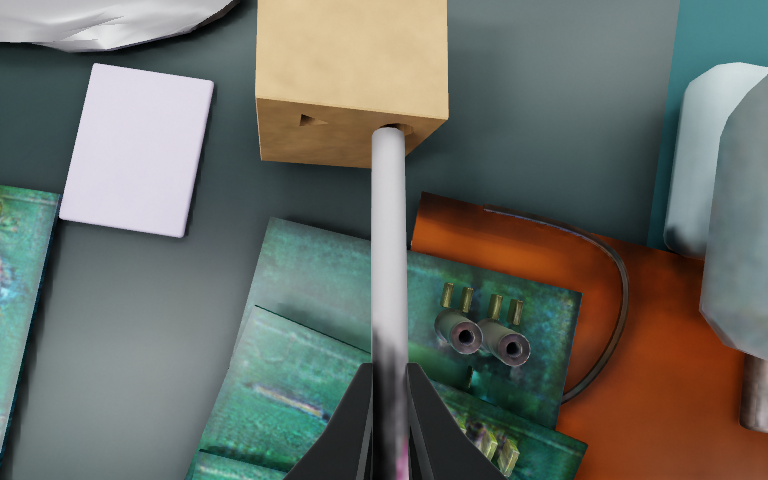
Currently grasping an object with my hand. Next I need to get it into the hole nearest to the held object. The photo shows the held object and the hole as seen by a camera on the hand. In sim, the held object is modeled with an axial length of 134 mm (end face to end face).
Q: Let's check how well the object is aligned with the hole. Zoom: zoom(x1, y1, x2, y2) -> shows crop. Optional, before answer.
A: zoom(330, 110, 480, 260)
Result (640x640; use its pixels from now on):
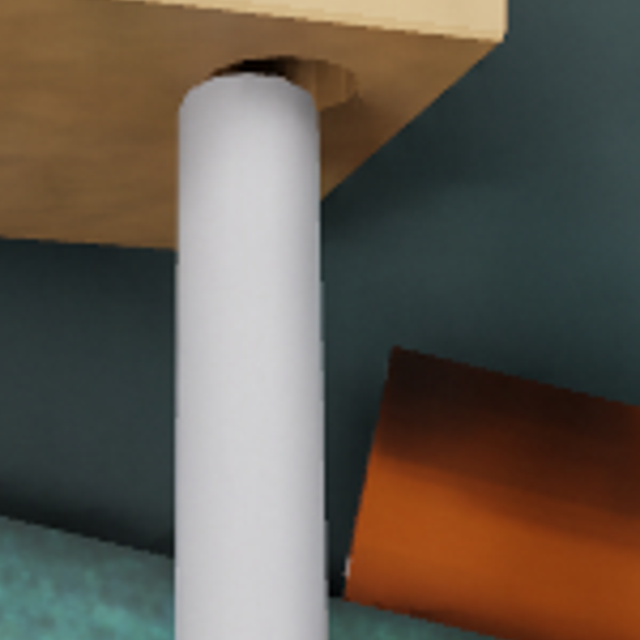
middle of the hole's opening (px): [281, 86]
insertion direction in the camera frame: [0.00, -1.00, 0.09]
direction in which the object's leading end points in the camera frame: [0.00, -0.97, 0.23]
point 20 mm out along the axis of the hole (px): [282, 356]
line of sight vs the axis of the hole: 69.6°
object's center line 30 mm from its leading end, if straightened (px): [248, 519]
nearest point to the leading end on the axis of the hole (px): [281, 112]
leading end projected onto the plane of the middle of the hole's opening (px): [247, 77]
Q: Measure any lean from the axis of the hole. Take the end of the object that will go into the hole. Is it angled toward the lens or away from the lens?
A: Away from the lens
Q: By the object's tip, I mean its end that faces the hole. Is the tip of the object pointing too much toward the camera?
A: No
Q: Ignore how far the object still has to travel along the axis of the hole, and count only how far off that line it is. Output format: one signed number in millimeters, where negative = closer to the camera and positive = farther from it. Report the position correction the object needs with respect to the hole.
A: 1.8
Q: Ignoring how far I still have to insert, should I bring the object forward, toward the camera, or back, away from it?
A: I should bring it back.
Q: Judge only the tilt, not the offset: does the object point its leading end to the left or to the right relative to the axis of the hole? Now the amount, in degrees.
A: left, 0.4°
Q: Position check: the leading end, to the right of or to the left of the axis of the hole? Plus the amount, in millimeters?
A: left, 2.4 mm
